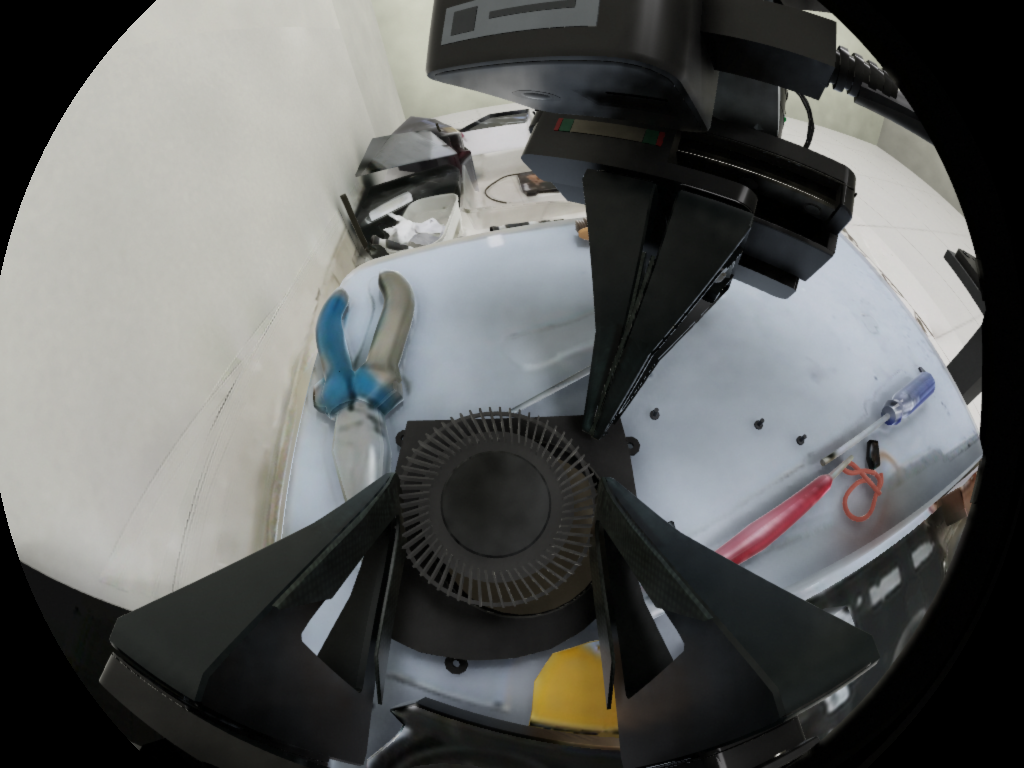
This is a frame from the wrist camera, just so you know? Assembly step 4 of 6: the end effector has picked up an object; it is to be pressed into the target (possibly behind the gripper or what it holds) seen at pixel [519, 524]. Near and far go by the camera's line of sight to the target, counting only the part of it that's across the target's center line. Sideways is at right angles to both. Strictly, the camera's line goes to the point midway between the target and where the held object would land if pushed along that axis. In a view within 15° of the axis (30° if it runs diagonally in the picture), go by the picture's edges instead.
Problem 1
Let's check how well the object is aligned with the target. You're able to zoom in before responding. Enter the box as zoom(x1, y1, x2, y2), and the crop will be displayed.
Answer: zoom(350, 290, 740, 680)
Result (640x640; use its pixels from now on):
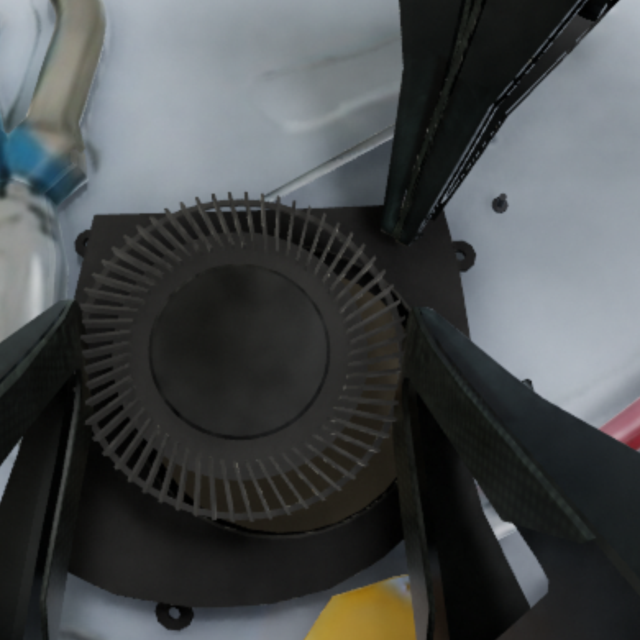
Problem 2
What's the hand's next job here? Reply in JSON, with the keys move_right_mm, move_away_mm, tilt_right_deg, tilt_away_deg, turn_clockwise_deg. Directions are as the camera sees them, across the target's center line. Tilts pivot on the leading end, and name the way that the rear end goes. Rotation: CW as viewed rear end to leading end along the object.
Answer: {"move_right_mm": 2.9, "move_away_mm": -4.7, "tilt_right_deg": -4, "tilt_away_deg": 10, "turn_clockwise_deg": 0}
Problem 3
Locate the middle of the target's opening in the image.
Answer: x=277, y=384
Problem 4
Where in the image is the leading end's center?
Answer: x=239, y=353
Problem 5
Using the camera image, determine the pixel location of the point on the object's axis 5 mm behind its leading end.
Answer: x=239, y=349
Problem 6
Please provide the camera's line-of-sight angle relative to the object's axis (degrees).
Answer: 9°
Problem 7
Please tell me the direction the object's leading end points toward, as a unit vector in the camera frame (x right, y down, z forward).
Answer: [-0.02, 0.47, 0.88]
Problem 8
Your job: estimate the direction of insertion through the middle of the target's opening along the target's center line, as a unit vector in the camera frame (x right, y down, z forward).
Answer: [0.14, 0.56, 0.82]
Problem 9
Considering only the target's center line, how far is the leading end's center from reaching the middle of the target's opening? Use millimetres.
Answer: Can't tell exactly when looking along the axis: probably 4 to 17 mm. A look from the side would settle it.
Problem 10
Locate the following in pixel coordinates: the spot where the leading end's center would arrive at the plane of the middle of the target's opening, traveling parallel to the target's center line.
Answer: x=253, y=373
